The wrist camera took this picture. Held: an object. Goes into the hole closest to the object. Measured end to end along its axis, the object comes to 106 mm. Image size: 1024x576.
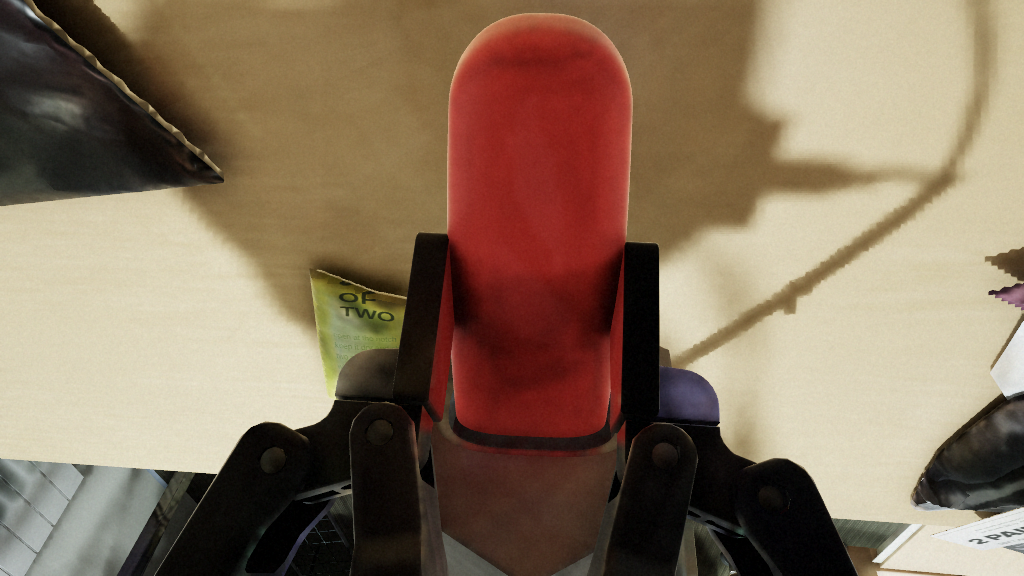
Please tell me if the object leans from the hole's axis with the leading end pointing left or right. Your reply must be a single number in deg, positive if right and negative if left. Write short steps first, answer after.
Leading end at (531,408)
50 mm back along its center line: (534,271)
If it were straight, that would be at (536,286)
The difference has a component of 2.8 px left
At about 4.4 px/mm, that's 2.8 / 4.4 = 0.6 mm
Its tail end leans asin(0.6 / 50) = 1° that way, so its leading end points right
Answer: 1
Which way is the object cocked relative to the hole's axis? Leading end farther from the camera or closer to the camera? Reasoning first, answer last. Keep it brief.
If it were straight, the object would be seen about 33° from end-on
It's seen about 38° from end-on
Its tail end leans 38 - 33 = 5° farther from the camera, so its leading end points closer to the camera
Answer: closer
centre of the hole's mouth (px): (532,409)
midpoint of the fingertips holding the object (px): (536,252)
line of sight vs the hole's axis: 33°
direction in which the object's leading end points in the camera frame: [0.00, 0.76, 0.65]
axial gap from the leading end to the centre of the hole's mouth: 1.1 mm
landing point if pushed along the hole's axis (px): (530,410)
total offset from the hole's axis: 0.6 mm
